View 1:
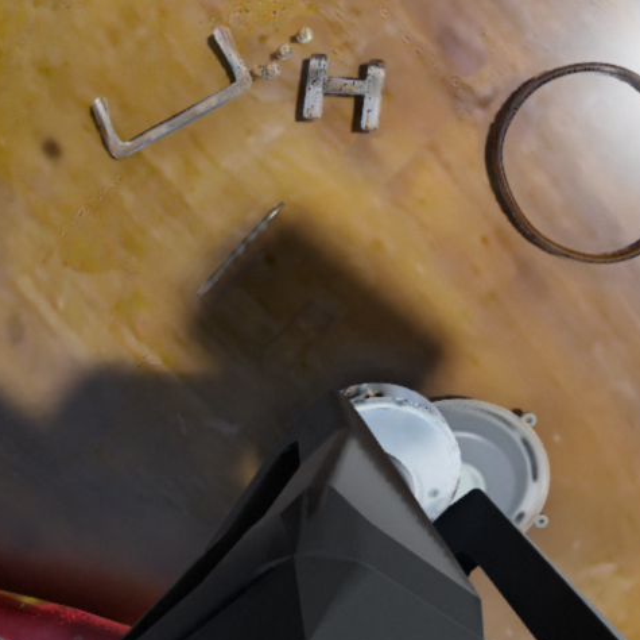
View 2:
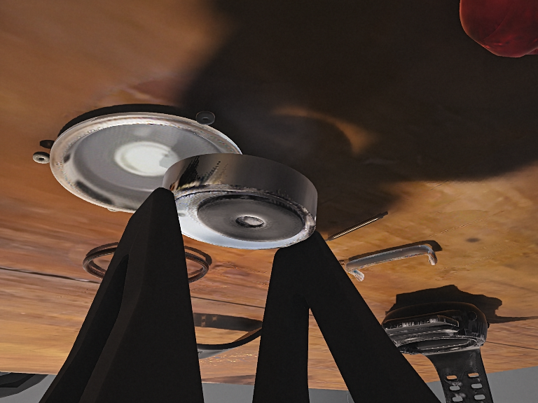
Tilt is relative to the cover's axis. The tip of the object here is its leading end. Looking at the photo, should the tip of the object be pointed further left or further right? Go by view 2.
It should be pointed further left.
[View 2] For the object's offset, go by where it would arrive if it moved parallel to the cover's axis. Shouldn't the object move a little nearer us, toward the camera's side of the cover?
Yes
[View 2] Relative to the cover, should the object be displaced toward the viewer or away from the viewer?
Toward the viewer
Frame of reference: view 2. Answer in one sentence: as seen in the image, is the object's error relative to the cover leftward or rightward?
Its error is rightward.
